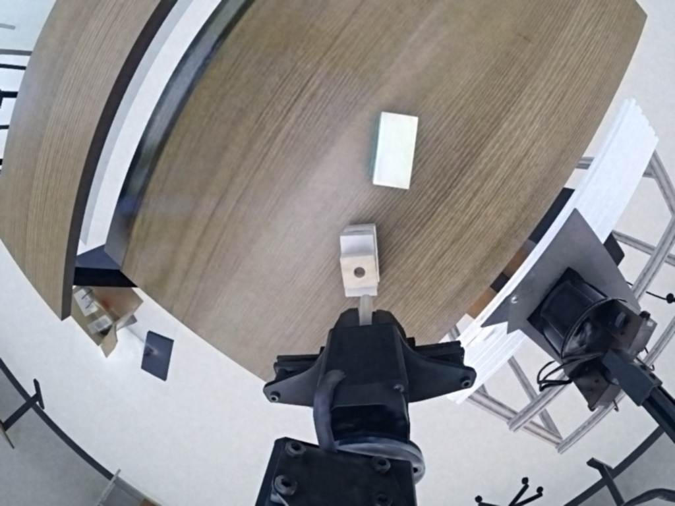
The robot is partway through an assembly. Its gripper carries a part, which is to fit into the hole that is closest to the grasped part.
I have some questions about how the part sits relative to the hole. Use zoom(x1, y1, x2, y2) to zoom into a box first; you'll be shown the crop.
zoom(320, 250, 420, 350)
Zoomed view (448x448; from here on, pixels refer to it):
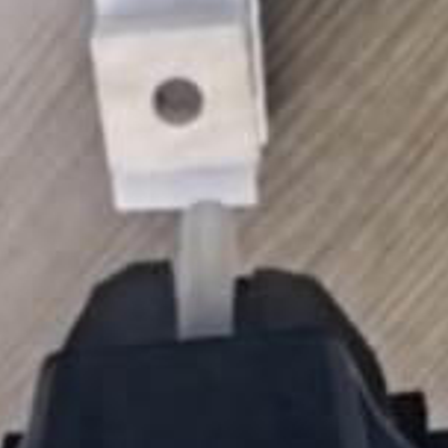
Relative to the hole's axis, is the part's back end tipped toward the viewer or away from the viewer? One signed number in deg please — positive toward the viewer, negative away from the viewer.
-7
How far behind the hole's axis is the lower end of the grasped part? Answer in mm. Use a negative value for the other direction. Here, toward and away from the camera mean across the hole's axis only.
+5
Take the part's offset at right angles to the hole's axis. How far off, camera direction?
5 mm too far from the camera.
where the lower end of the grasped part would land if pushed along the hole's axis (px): (209, 128)
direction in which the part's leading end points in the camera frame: [0.06, -0.41, 0.91]
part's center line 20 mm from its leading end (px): (210, 292)
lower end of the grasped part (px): (207, 221)
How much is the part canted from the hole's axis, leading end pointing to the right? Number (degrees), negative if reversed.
-2
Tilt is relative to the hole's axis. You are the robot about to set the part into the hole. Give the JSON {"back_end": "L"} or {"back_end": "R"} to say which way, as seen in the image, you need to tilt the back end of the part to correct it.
{"back_end": "L"}
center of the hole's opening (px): (177, 102)
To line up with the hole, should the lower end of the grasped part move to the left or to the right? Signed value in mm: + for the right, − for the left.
-6
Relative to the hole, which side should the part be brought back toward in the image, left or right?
Left
